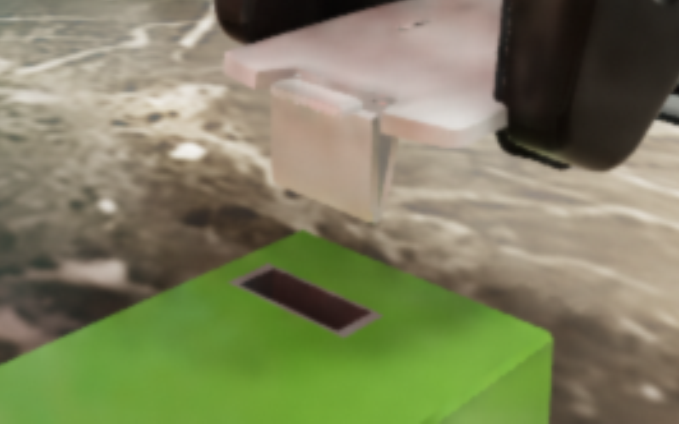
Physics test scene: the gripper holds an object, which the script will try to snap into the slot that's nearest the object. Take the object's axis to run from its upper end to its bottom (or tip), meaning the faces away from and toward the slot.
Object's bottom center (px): (326, 202)
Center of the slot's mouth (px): (303, 298)
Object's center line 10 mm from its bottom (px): (332, 81)
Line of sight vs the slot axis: 63.4°

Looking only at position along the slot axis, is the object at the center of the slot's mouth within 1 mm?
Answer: No
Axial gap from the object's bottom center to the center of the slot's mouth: 11.0 mm
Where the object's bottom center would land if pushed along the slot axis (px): (322, 334)

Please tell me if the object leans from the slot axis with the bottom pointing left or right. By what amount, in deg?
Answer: Left, 0.6°

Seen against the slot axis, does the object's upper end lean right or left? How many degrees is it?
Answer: Right, 0.6°

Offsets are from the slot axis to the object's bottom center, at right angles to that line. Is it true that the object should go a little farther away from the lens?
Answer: Yes

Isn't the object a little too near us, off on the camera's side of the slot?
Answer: Yes
